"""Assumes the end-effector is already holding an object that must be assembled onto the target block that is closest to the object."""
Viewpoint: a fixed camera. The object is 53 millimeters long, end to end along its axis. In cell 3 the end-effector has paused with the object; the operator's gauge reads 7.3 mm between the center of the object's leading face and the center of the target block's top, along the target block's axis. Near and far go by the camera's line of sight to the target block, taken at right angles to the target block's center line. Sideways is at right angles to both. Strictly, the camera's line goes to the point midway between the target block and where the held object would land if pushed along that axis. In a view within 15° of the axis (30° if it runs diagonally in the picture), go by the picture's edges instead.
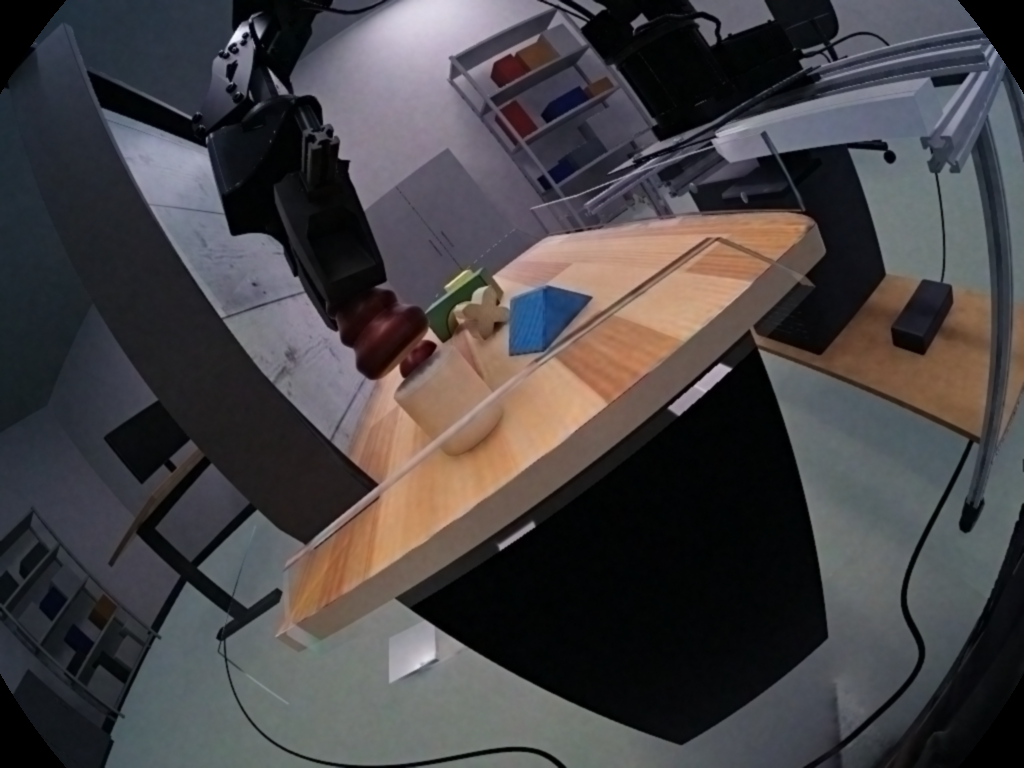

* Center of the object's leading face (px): (404, 354)
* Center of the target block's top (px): (422, 370)
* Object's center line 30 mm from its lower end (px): (350, 299)
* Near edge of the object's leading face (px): (400, 351)
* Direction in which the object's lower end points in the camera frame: [0.71, 0.70, 0.13]
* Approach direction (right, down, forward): [0.59, 0.73, 0.35]
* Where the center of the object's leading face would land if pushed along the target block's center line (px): (416, 368)
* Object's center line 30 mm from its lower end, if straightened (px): (352, 293)
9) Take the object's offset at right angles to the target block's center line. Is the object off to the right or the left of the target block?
It's off to the left.
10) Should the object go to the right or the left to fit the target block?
It should go to the right.
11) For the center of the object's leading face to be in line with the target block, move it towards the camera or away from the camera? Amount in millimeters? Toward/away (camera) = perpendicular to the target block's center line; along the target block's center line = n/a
Towards, 10 mm
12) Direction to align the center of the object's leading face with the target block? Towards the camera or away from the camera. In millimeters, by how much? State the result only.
Towards, 10 mm
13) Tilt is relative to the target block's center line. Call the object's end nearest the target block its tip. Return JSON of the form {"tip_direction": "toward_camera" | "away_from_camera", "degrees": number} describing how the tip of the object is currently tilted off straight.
{"tip_direction": "toward_camera", "degrees": 13.3}
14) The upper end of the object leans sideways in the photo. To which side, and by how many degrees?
Left, 4.5°
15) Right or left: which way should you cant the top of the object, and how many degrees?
Right, 4.5 degrees
